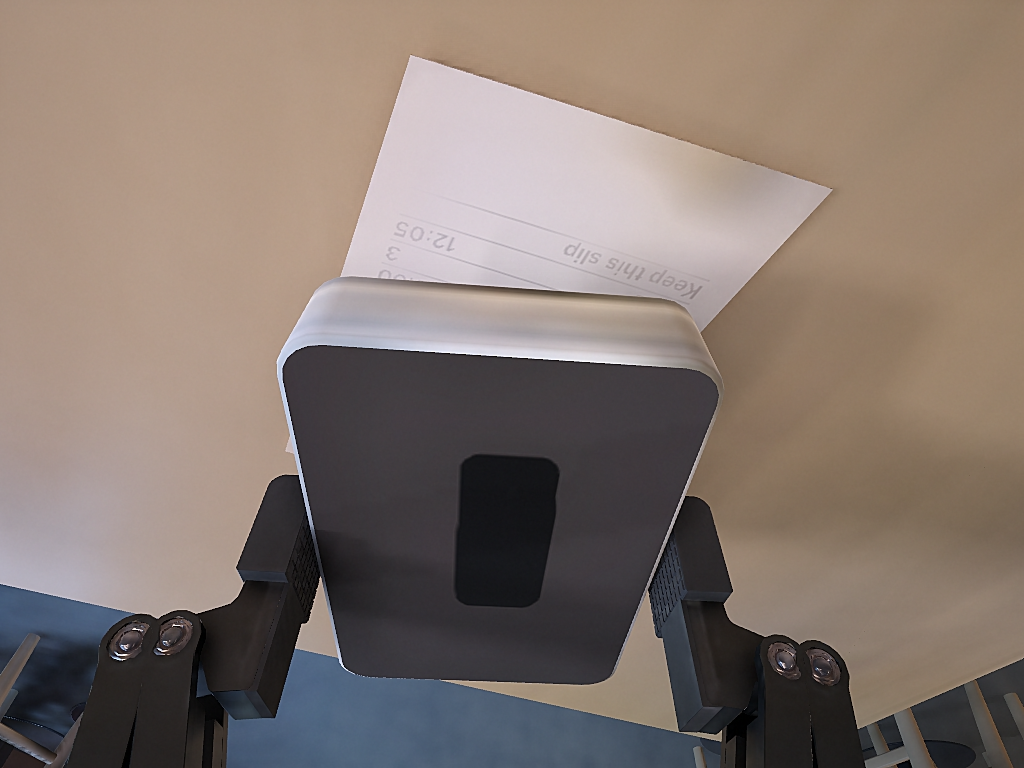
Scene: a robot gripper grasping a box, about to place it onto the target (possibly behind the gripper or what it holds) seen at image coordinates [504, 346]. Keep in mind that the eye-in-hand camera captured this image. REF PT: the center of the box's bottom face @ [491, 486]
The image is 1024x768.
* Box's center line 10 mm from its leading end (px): [489, 528]
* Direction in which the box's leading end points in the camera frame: [0.00, -0.61, 0.79]
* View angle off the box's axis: 48°
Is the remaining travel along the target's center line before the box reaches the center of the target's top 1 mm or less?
No
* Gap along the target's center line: 38.6 mm
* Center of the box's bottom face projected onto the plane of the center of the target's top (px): [500, 365]
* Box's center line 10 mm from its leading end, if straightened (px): [487, 529]
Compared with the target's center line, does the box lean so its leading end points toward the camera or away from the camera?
Away
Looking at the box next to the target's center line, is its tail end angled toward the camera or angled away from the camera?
Toward
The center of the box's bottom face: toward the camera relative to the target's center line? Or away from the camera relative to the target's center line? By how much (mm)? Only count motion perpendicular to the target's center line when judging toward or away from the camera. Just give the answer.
6.0 mm away
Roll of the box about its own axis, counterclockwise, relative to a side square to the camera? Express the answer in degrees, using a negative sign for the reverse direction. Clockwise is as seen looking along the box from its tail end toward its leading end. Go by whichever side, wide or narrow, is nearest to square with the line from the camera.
-2
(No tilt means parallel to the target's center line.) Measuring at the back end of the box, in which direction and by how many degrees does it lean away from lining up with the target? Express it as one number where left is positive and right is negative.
-2°
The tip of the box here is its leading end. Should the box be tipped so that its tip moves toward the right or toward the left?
Its tip should move toward the right.
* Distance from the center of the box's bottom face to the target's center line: 6.0 mm
